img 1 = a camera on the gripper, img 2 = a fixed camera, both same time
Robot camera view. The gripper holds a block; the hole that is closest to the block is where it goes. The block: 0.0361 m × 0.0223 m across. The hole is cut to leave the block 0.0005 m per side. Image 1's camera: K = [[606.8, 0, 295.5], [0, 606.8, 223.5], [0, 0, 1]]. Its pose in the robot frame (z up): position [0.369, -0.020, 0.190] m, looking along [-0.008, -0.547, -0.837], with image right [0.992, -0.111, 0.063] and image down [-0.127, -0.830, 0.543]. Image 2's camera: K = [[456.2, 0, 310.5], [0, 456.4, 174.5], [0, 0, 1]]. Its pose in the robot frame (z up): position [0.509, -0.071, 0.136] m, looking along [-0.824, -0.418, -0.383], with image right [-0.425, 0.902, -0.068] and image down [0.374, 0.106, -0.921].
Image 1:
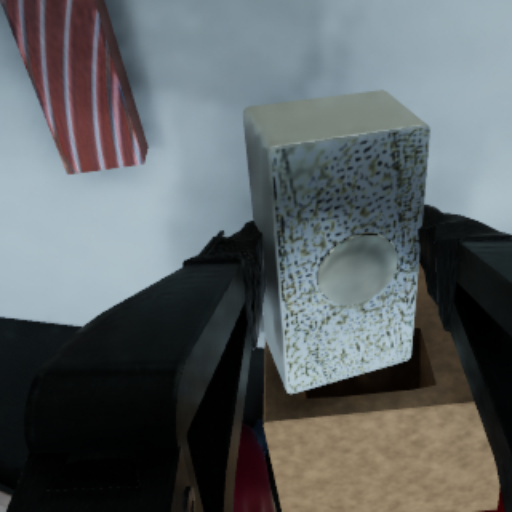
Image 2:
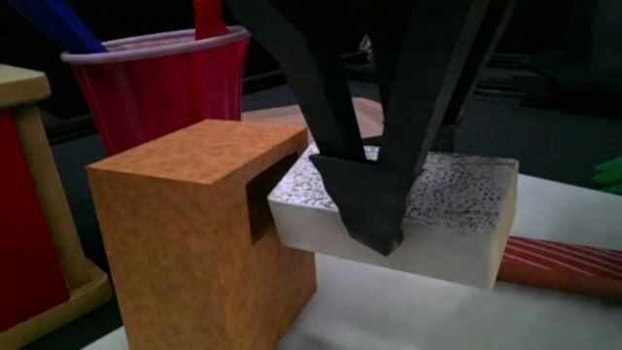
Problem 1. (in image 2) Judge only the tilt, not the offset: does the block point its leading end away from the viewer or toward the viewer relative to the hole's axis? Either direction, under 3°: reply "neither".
Away

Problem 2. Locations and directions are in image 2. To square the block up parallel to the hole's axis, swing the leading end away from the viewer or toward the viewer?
Toward

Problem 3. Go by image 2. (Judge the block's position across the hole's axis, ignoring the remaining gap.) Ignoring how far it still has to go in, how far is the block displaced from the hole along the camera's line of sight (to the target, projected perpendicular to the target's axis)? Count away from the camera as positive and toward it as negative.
+6.9 mm

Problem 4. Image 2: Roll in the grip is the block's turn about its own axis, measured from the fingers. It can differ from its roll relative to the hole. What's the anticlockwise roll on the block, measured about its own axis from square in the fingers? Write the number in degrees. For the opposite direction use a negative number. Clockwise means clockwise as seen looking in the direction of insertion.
+17

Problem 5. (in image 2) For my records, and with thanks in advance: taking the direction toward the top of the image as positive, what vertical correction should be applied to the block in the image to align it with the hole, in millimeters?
-2.2 mm

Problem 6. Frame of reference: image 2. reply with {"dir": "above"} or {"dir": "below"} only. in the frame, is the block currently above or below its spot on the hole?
{"dir": "above"}

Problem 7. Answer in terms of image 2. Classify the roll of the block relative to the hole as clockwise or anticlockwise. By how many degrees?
Anticlockwise, 16°
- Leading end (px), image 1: [336, 350]
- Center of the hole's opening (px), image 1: [363, 362]
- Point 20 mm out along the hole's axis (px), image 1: [359, 309]
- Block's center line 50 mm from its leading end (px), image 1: [334, 201]
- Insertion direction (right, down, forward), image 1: [0.11, 0.83, 0.55]
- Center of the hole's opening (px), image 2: [276, 194]
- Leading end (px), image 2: [297, 191]
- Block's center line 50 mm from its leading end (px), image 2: [432, 211]
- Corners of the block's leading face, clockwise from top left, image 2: [312, 140], [323, 185], [280, 245], [264, 198]
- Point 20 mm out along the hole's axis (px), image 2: [327, 201]
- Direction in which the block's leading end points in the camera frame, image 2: [-0.87, -0.11, 0.47]
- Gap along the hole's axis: 4.6 mm
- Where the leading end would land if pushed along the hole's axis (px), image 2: [286, 189]
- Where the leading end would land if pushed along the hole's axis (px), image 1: [337, 362]
